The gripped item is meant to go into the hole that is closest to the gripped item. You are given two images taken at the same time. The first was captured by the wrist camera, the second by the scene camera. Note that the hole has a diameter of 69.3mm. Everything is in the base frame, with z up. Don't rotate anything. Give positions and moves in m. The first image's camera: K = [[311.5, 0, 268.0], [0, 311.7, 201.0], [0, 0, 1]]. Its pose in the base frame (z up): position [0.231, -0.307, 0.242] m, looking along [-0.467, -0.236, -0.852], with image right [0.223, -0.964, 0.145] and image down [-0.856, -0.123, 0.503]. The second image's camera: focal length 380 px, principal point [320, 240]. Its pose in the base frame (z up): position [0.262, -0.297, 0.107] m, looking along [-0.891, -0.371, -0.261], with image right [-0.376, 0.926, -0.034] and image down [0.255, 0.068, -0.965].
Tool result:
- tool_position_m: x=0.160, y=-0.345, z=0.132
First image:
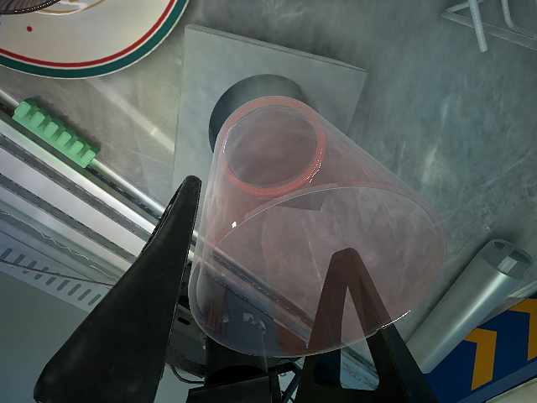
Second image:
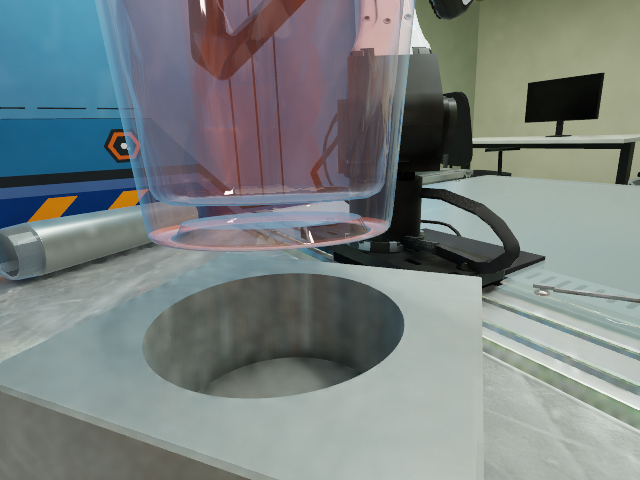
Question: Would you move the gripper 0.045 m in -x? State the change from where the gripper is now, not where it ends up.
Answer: x=-0.045, y=0.000, z=0.000
